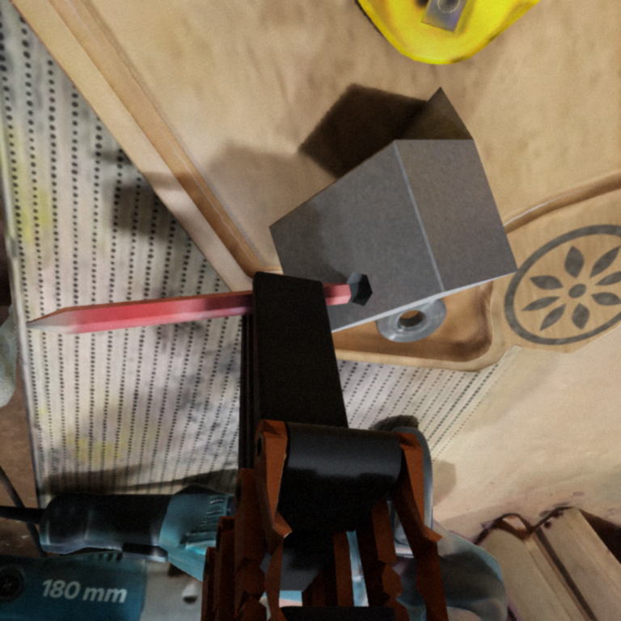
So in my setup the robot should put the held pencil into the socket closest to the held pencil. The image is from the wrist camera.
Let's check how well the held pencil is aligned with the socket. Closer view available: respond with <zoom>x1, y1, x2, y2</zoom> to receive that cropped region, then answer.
<zoom>290, 250, 390, 350</zoom>
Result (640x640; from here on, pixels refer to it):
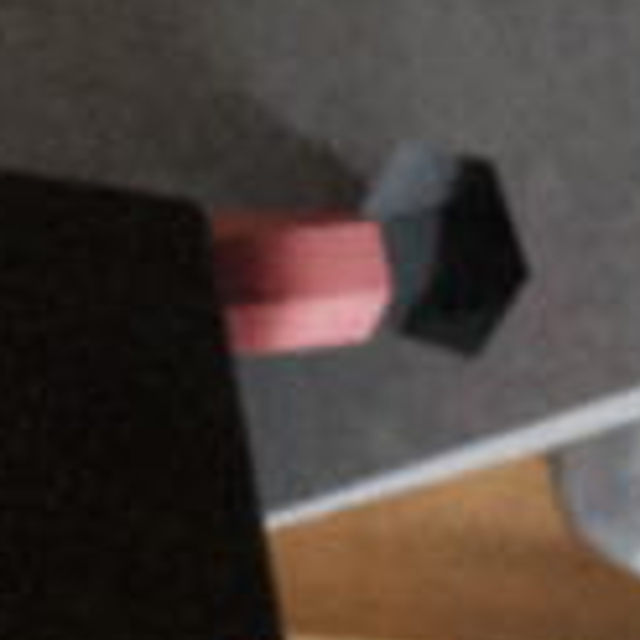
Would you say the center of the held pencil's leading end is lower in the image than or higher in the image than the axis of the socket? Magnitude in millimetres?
0 mm
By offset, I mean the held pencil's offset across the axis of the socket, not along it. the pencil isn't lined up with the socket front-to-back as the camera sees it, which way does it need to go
forward, toward the camera
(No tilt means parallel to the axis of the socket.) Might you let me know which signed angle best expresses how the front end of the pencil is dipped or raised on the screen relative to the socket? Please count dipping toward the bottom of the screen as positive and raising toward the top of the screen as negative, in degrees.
+6.3°
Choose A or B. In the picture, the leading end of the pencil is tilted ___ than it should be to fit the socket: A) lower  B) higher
A
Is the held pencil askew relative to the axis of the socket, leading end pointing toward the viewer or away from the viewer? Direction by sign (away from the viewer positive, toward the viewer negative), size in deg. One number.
-10.2
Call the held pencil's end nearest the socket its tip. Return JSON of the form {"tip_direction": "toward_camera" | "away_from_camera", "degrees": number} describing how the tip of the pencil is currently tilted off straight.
{"tip_direction": "toward_camera", "degrees": 10.2}
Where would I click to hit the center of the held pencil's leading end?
(352, 271)
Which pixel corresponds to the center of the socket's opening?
(440, 248)
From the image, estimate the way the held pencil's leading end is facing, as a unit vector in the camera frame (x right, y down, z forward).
[0.88, -0.10, 0.47]
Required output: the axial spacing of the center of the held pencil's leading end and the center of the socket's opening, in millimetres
2
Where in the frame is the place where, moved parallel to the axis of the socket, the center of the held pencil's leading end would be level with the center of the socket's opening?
(382, 264)
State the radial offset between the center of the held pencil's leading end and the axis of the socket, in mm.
5
